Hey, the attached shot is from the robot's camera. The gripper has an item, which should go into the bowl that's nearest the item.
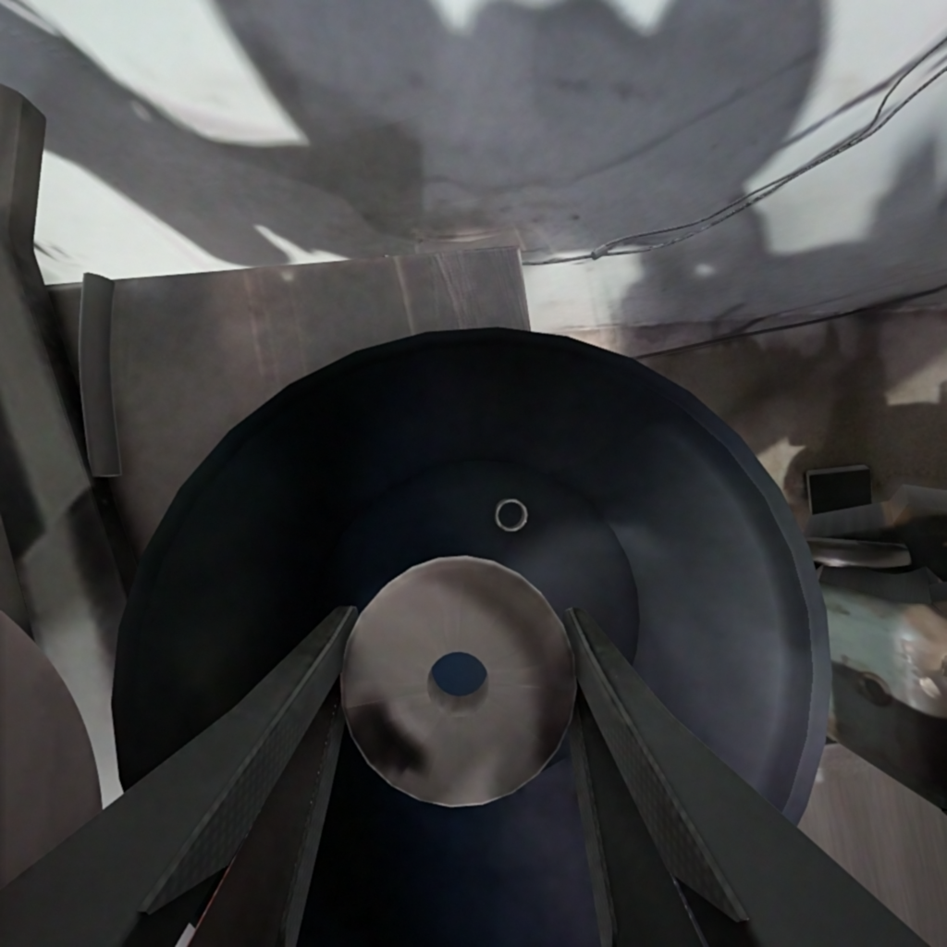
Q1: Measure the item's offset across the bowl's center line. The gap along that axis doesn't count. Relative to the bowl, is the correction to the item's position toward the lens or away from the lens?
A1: Away from the lens

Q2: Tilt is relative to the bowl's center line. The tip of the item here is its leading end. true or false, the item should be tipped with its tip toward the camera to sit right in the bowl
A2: true

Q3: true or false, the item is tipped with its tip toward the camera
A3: false

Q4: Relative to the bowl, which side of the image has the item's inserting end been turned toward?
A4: Right

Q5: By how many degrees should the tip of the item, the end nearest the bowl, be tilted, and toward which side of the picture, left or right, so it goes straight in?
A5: 3° to the left
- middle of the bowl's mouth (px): (497,688)
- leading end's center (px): (459,666)
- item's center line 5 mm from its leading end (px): (458,676)
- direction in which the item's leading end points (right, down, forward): [0.00, 0.09, 1.00]
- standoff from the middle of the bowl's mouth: 6.6 mm
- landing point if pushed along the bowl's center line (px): (458,653)
